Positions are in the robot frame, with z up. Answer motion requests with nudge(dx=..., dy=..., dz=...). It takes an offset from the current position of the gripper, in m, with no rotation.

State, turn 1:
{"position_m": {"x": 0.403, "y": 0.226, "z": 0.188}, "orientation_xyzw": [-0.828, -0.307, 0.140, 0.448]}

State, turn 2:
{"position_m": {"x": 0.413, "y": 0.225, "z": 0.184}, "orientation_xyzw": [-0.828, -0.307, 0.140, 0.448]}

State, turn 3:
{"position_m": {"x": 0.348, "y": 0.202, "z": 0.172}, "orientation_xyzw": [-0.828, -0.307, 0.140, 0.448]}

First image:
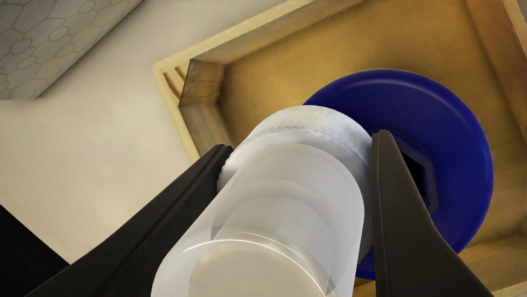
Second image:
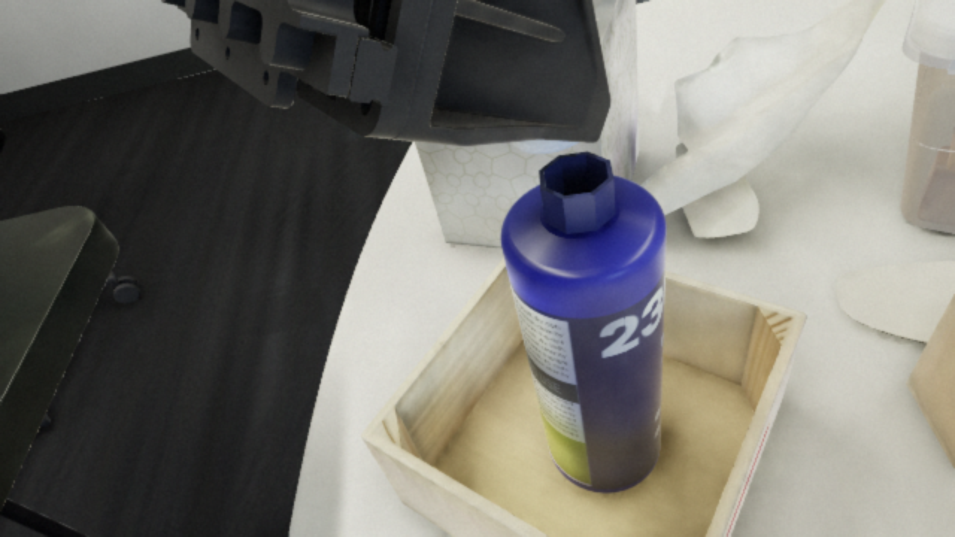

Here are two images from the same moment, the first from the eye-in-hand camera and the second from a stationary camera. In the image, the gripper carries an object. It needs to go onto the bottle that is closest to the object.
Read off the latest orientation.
[-0.828, -0.307, 0.140, 0.448]

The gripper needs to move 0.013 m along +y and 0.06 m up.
nudge(dx=0.000, dy=0.013, dz=0.060)

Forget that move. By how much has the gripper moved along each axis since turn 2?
{"x": -0.065, "y": -0.023, "z": -0.012}
